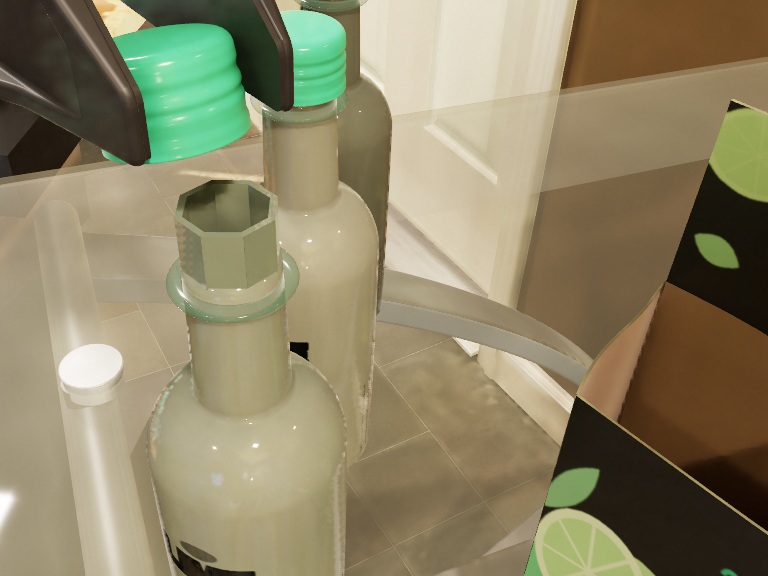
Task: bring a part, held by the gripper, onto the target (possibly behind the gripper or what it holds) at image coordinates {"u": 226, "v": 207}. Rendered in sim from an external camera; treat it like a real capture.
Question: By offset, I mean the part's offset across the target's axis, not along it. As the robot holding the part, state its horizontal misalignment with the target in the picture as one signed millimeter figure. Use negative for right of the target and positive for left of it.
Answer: +7.2 mm
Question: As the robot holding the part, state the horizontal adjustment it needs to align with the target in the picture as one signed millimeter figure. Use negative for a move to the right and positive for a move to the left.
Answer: -7.2 mm
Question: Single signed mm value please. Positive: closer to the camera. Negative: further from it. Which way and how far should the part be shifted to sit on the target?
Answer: -4.4
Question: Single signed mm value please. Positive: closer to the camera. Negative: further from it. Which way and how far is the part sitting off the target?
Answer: 4.4
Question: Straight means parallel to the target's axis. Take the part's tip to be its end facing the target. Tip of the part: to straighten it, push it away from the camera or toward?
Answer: Away
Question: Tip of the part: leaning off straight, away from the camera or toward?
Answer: Toward
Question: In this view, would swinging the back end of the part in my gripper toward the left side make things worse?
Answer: Yes
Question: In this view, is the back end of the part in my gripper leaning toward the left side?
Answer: Yes
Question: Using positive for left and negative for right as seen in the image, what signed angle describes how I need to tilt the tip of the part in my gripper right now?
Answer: 7°
